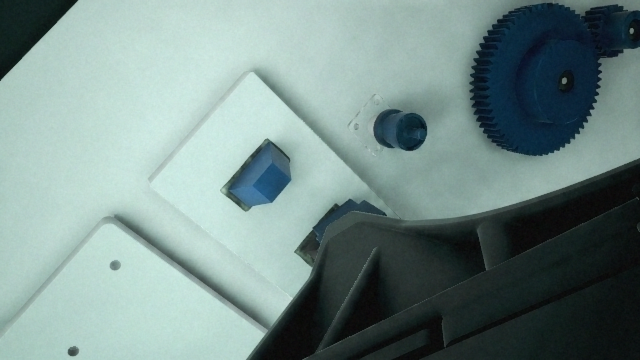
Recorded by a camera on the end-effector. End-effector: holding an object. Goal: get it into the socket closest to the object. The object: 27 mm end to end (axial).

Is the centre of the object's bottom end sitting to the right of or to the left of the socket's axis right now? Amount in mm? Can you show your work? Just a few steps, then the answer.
Leading end at (337, 222), socket at (328, 238)
Gap along the axis ≈ 3.0 mm
Pushed straight in, it lands at (333, 220)
Its miss has a component of 5.0 px to the right
Scale that way ≈ 2.5 px/mm
Offset = 5.0 / 2.5 = 2.0 mm
=> Right, 2.0 mm
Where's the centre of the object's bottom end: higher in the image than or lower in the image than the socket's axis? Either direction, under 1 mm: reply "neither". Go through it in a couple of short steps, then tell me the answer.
Leading end at (337, 222), socket at (328, 238)
Gap along the axis ≈ 3.0 mm
Pushed straight in, it lands at (333, 220)
Its miss has a component of 18.1 px toward the top of the picture
Scale that way ≈ 2.61 px/mm
Offset = 18.1 / 2.61 = 6.9 mm
=> Higher
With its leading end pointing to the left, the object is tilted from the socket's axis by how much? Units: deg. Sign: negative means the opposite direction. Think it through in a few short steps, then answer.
Leading end at (337, 222)
10 mm back along its center line: (347, 230)
If it were straight, that would be at (349, 229)
The difference has a component of 1.5 px to the left
At about 2.63 px/mm, that's 1.5 / 2.63 = 0.6 mm
Its rear end leans asin(0.6 / 10) = 3° that way, so its leading end points to the right
=> -3
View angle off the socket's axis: 29°
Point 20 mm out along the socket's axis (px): (352, 255)
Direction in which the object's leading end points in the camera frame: [-0.33, -0.22, 0.92]
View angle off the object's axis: 28°
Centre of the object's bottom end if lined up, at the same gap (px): (332, 241)
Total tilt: 4°
